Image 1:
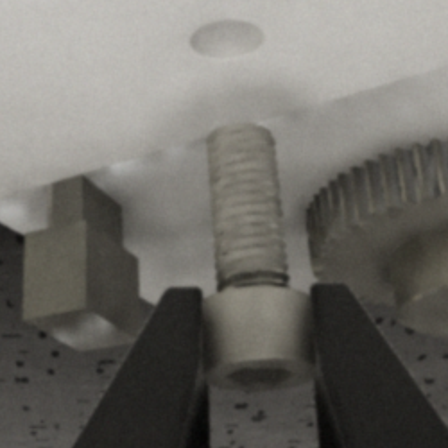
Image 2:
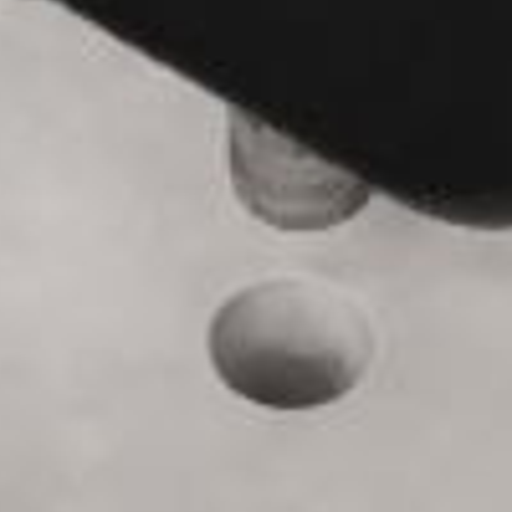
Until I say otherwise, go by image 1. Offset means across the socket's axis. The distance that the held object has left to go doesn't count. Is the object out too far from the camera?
Yes
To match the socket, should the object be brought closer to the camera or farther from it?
Closer
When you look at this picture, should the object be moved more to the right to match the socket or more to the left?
left
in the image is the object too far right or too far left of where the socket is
too far right
